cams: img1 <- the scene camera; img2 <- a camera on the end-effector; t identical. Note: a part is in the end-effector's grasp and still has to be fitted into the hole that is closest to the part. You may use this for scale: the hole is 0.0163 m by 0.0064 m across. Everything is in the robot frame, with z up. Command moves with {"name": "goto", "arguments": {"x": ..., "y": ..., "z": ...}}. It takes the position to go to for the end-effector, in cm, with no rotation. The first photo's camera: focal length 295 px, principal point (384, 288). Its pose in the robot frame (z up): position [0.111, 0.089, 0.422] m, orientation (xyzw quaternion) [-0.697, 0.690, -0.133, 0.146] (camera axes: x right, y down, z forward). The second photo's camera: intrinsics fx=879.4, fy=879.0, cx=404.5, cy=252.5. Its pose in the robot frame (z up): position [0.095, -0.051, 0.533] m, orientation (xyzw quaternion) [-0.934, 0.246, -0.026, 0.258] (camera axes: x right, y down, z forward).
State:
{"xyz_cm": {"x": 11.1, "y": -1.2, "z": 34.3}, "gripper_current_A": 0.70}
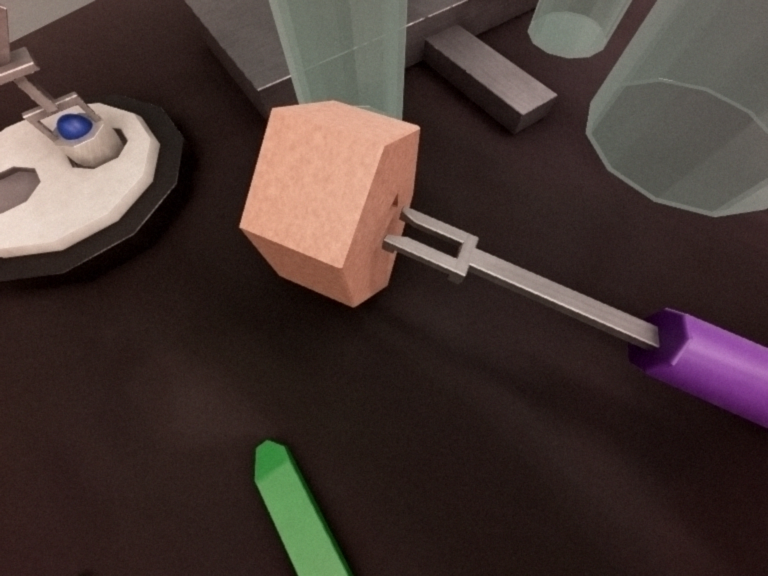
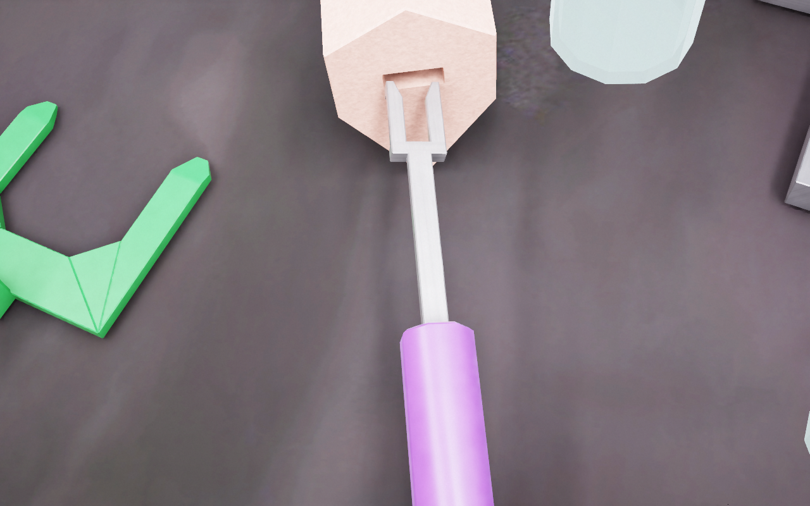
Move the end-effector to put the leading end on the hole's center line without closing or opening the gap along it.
{"name": "goto", "arguments": {"x": 11.2, "y": -1.2, "z": 34.3}}
